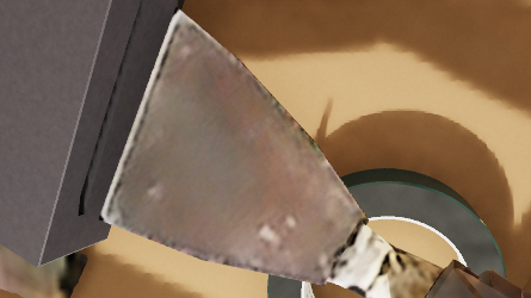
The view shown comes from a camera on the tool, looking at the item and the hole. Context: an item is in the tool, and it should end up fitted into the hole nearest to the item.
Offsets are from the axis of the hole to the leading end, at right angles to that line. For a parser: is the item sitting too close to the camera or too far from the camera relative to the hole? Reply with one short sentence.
It is too far from the camera.

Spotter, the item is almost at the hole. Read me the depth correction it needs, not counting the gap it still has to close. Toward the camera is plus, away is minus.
+1.9 mm

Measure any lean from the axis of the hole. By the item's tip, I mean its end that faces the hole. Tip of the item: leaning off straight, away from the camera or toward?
Toward

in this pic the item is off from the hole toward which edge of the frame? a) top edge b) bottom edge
a
